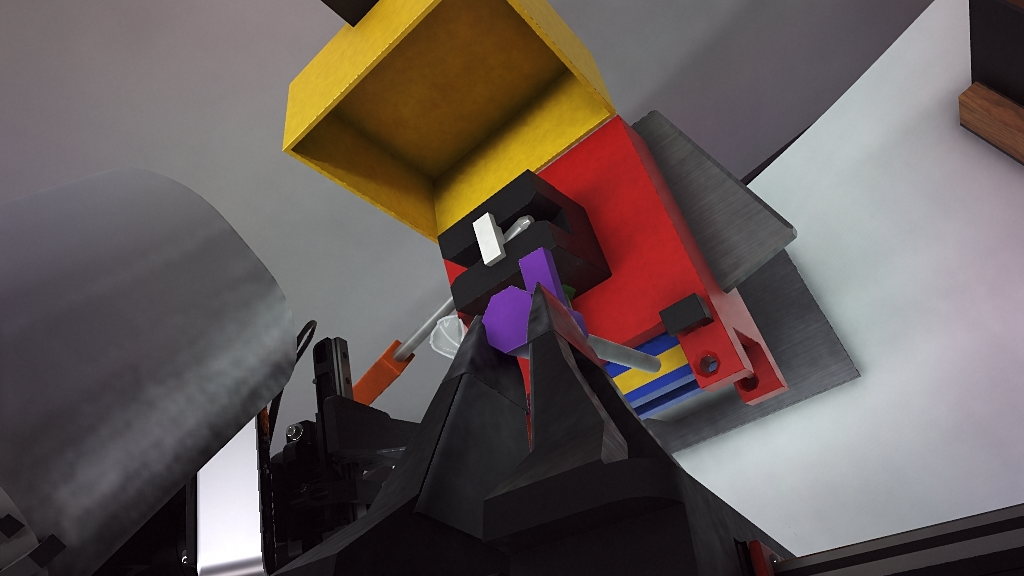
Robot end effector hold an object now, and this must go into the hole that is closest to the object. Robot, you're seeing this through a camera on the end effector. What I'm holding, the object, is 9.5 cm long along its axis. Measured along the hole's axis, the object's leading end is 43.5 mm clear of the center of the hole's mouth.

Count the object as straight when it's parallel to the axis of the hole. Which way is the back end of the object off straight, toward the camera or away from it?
Toward the camera, by 2°.
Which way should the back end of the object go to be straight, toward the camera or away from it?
Away from the camera, by 2°.
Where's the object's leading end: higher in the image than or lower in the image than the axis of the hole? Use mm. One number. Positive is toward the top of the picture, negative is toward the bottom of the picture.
-7.8
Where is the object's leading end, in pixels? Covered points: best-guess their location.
(658, 366)
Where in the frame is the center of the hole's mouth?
(706, 363)
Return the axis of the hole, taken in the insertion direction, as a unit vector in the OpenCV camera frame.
[0.60, 0.24, 0.76]
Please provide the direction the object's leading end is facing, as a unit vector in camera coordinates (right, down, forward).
[0.58, 0.23, 0.78]
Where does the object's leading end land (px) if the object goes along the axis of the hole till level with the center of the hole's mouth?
(700, 381)
